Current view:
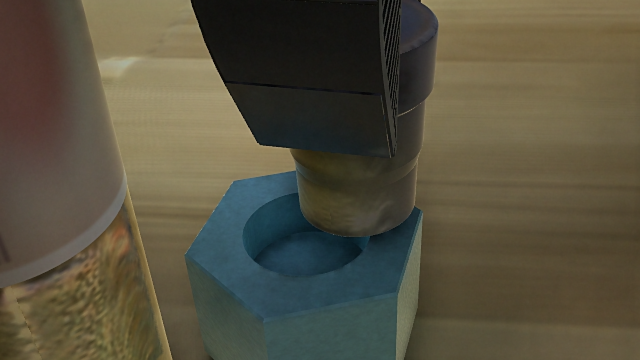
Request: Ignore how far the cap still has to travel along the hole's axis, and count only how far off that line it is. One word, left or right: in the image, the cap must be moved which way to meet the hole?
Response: left
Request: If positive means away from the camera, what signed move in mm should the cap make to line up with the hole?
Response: -9.0 mm
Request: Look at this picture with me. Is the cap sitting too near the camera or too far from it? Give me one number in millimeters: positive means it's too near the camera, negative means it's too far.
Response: -9.0 mm
